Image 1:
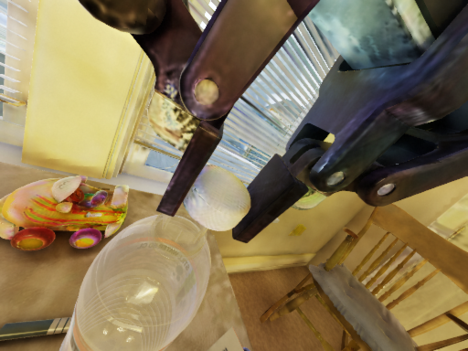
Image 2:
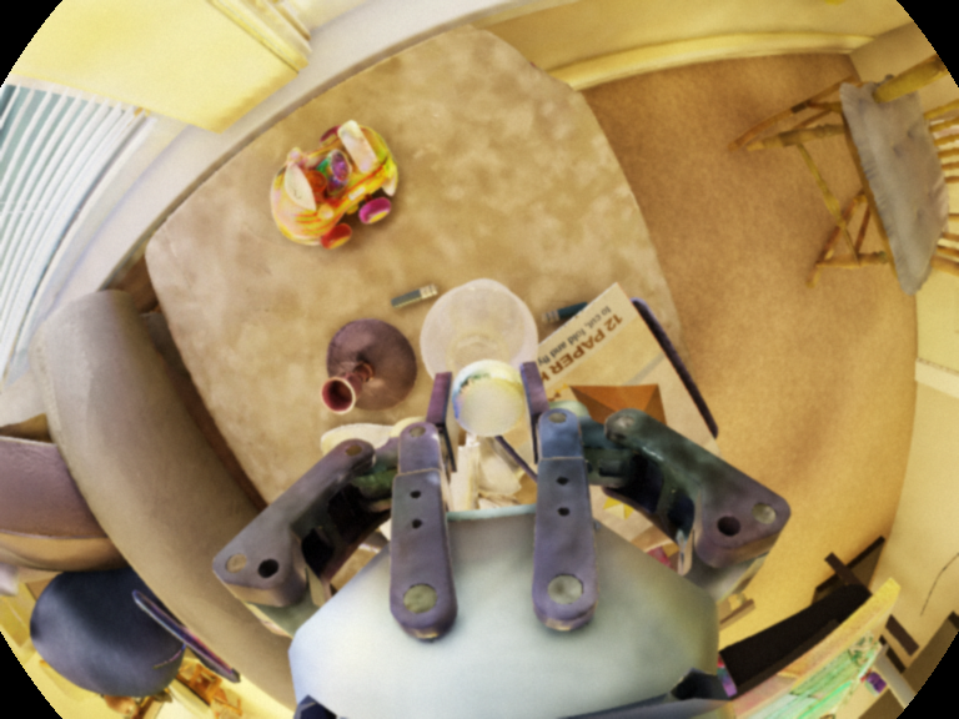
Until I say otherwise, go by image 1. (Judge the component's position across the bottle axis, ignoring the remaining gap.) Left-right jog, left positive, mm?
6 mm

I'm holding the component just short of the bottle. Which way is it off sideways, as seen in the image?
Right.

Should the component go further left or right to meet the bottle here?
left

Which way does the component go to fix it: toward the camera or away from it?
Away from the camera, 6 mm.

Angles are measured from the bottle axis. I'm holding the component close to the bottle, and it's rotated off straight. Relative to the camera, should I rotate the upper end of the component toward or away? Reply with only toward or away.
away

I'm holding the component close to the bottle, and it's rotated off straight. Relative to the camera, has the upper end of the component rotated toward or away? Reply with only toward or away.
toward
